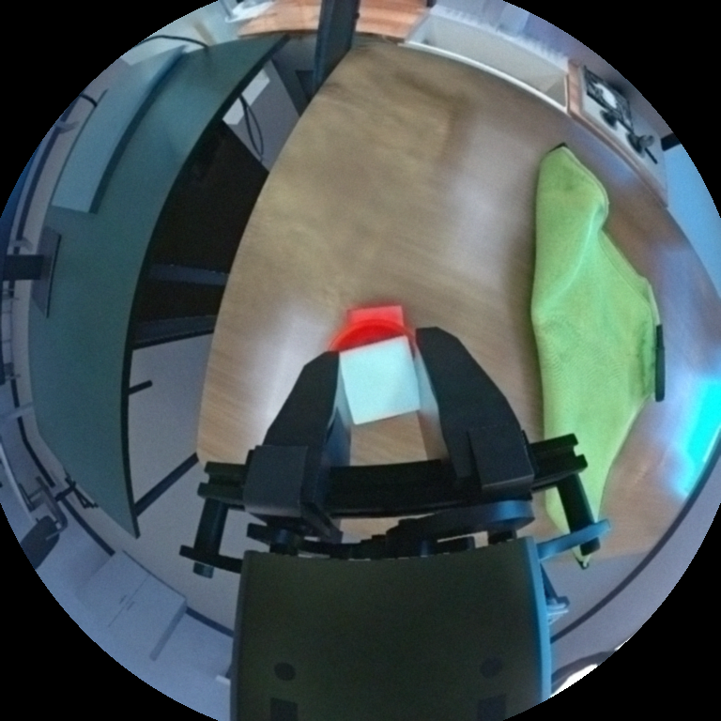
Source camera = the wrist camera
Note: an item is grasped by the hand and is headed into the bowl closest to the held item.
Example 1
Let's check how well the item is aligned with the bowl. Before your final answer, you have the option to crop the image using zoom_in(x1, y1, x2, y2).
zoom_in(320, 290, 490, 460)
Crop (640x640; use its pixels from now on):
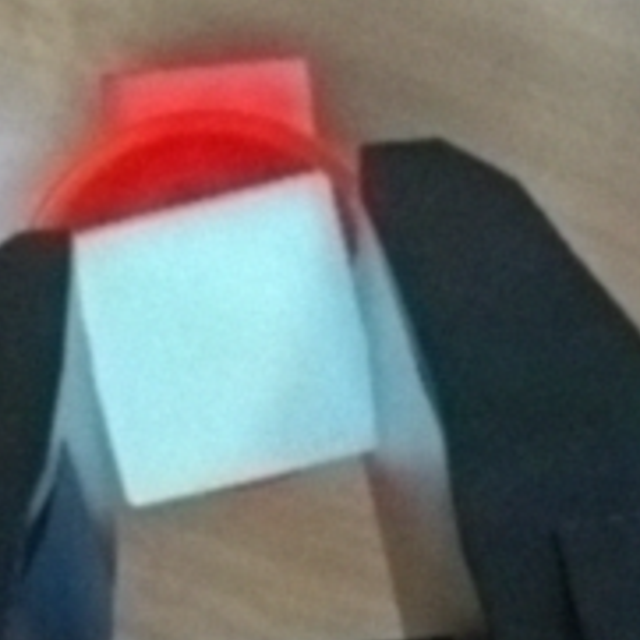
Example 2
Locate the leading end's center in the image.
(228, 311)
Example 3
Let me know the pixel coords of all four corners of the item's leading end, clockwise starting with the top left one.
(93, 228), (307, 173), (360, 393), (151, 444)
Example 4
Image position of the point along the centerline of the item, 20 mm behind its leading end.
(226, 341)
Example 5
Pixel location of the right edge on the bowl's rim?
(389, 313)
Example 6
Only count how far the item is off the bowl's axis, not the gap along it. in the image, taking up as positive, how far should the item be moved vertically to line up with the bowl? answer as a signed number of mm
-3.1 mm
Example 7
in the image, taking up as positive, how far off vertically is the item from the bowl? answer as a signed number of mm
+3.1 mm
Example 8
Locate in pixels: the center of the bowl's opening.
(209, 311)
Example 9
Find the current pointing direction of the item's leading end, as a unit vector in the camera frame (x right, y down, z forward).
[0.08, -0.08, 0.99]
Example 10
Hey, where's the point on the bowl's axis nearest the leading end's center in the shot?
(206, 339)
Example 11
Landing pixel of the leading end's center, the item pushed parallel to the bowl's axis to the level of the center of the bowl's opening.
(229, 285)
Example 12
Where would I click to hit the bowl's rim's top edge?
(211, 129)
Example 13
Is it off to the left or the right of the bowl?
right
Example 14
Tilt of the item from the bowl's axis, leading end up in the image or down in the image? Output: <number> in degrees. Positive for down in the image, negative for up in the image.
7
